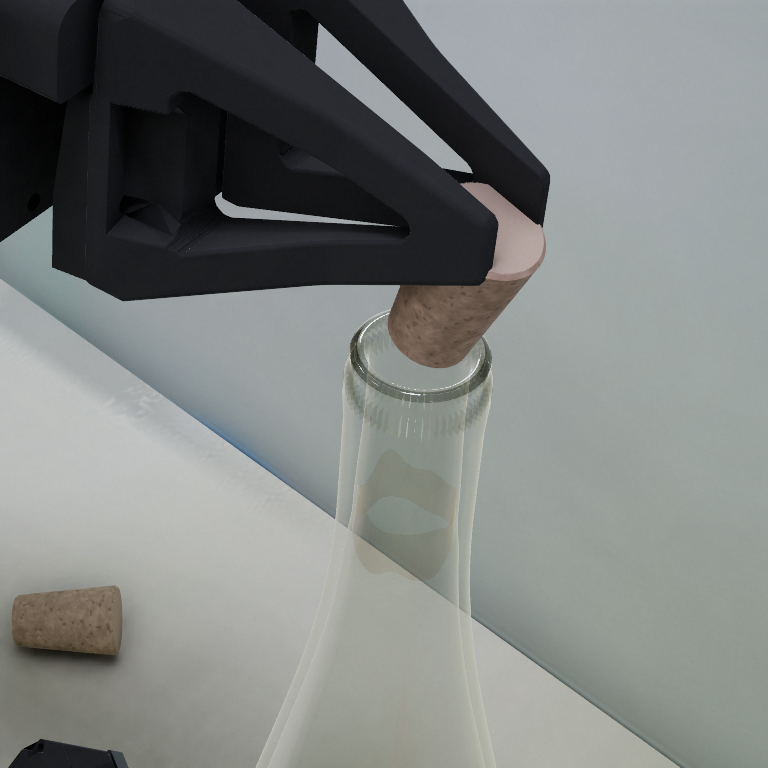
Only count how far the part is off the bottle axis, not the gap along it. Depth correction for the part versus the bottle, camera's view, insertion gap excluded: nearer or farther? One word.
farther
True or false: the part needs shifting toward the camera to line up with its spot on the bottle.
False
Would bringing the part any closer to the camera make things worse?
Yes
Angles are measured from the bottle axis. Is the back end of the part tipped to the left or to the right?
right
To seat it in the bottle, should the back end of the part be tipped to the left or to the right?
left
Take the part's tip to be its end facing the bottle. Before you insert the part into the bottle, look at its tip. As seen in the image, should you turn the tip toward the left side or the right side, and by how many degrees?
The right side, 17 degrees
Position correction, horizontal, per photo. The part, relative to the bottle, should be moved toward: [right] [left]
Left
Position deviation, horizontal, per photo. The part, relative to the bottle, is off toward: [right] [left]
Right
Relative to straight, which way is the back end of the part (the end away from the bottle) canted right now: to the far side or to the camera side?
Camera side
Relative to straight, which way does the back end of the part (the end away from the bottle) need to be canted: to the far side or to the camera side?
Far side
